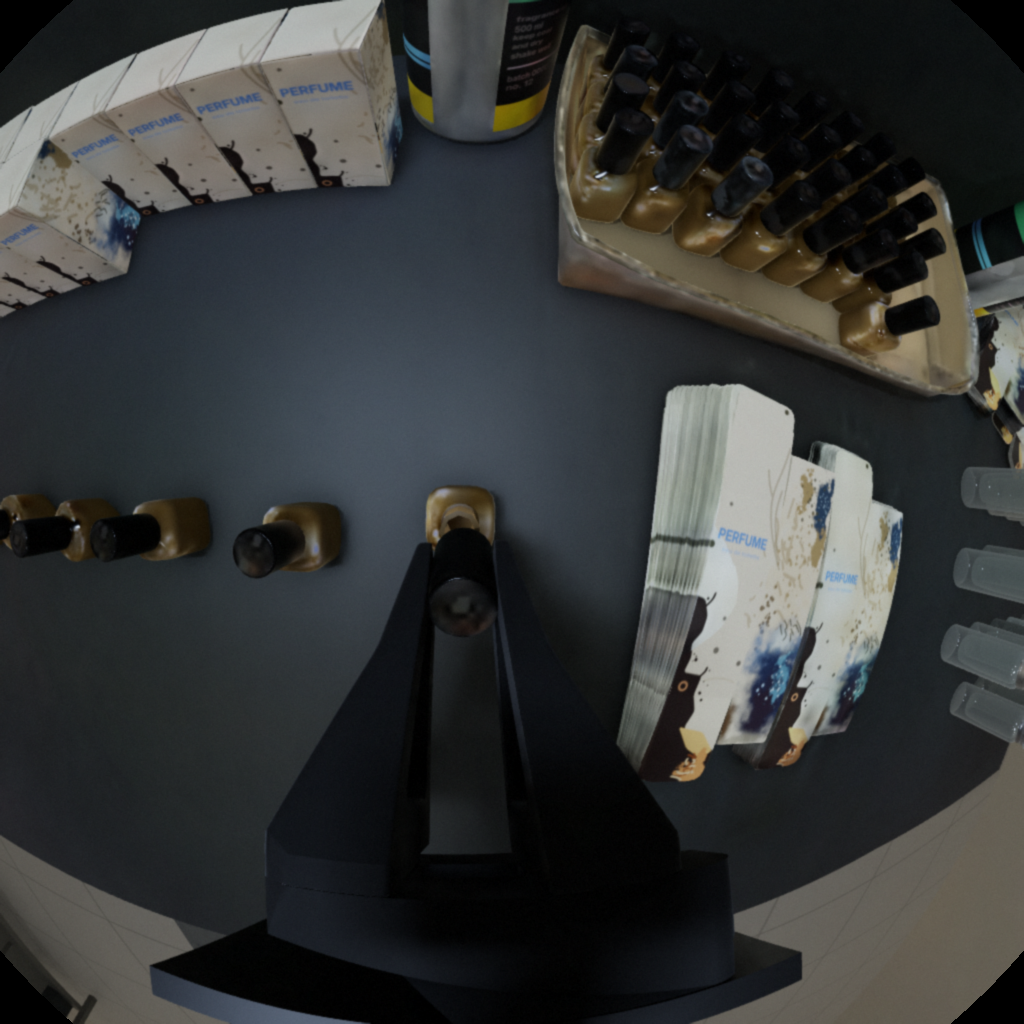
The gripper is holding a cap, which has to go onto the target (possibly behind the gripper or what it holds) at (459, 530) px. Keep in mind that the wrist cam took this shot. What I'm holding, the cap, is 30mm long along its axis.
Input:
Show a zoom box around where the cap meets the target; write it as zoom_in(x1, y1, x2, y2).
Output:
zoom_in(370, 490, 530, 650)
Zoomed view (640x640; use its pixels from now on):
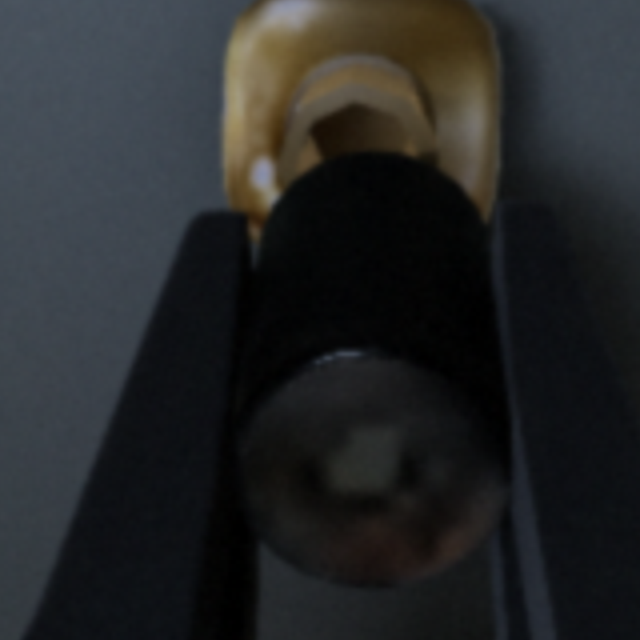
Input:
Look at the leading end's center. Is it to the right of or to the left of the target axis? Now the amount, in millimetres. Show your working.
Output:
Leading end at [374, 255], target at [356, 163]
Gap along the axis ≈ 10.7 mm
Pushed straight on, it lands at [375, 231]
Its miss has a component of 17.8 px right
Scale that way ≈ 13.67 px/mm
Offset = 17.8 / 13.67 = 1.3 mm
So: 1.3 mm right
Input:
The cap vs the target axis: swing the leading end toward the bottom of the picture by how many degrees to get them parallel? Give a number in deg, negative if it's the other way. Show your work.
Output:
Leading end at [374, 255]
20 mm back along its center line: [373, 391]
If it were straight, that would be at [374, 310]
The difference has a component of 83.3 px toward the bottom of the picture
At about 17.02 px/mm, that's 83.3 / 17.02 = 4.9 mm
Its tail end leans asin(4.9 / 20) = 14° that way, so its leading end points toward the top of the picture
So: 14
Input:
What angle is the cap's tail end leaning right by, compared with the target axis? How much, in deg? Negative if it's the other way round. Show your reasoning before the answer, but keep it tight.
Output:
Leading end at [374, 255]
20 mm back along its center line: [373, 391]
If it were straight, that would be at [374, 310]
The difference has a component of 1.9 px left
At about 17.43 px/mm, that's 1.9 / 17.43 = 0.1 mm
Its tail end leans asin(0.1 / 20) = 0° that way
So: 0
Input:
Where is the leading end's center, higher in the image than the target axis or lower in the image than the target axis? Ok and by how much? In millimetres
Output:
5.1 mm lower
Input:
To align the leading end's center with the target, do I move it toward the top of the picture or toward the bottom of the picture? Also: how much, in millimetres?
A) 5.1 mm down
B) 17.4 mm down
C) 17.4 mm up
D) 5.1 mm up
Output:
D
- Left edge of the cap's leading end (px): [258, 255]
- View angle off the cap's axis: 23°
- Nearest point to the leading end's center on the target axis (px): [354, 180]
